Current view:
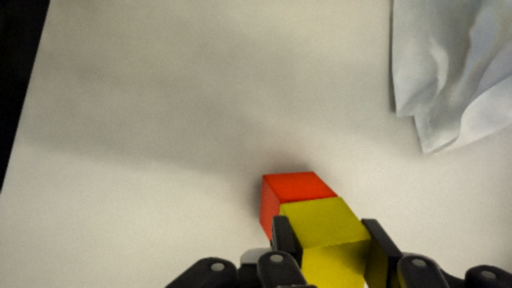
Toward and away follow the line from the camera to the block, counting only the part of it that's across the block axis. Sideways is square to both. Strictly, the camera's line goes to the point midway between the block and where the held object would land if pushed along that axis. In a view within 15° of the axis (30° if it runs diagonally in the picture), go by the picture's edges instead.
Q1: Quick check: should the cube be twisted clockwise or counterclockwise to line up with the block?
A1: clockwise

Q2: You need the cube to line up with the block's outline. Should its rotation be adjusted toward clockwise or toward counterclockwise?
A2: It should be adjusted toward clockwise.

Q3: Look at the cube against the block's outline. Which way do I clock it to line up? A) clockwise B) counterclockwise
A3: A

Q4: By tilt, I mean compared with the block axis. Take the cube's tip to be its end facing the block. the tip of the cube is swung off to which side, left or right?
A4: right

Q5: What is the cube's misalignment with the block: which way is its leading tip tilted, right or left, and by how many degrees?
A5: Right, 5.7 degrees

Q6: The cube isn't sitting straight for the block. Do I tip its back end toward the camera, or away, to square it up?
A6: Toward

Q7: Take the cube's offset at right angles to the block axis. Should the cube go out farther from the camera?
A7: Yes

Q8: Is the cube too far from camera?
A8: No
